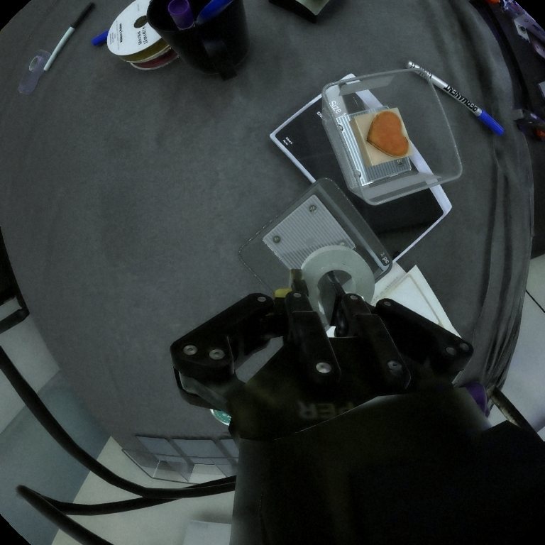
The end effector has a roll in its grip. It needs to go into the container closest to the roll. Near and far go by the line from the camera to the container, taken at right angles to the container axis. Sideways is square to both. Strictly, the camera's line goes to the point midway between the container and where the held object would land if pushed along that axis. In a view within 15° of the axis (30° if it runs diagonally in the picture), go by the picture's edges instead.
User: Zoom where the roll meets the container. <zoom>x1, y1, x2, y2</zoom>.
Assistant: <zoom>110, 150, 440, 480</zoom>
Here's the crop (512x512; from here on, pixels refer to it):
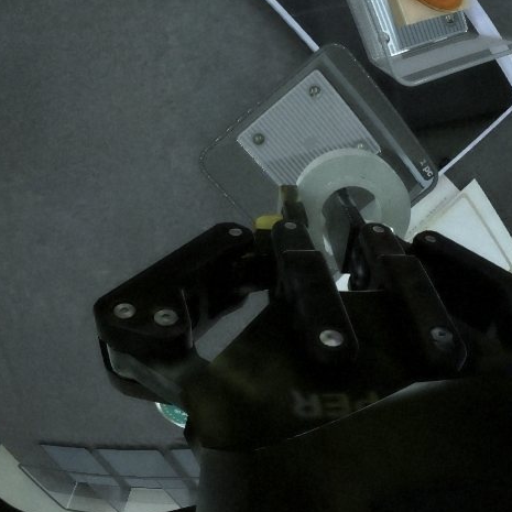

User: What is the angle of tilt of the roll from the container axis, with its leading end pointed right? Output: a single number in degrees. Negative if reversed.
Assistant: 4

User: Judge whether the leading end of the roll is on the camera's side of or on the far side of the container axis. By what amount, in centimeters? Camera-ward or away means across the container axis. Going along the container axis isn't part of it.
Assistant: Far side, 1.4 cm

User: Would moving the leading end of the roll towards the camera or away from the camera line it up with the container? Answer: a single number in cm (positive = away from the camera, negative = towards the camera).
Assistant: -1.4

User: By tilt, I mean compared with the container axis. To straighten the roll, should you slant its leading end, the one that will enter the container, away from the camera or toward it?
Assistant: toward

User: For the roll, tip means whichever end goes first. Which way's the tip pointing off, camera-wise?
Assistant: Away from the camera.
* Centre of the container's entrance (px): (324, 170)
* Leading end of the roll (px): (348, 203)
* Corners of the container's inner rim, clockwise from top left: (196, 161), (336, 40), (440, 180), (309, 281)
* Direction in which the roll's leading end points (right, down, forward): [0.15, -0.27, 0.95]
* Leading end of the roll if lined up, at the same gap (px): (330, 182)
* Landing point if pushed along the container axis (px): (340, 189)
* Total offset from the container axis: 1.4 cm
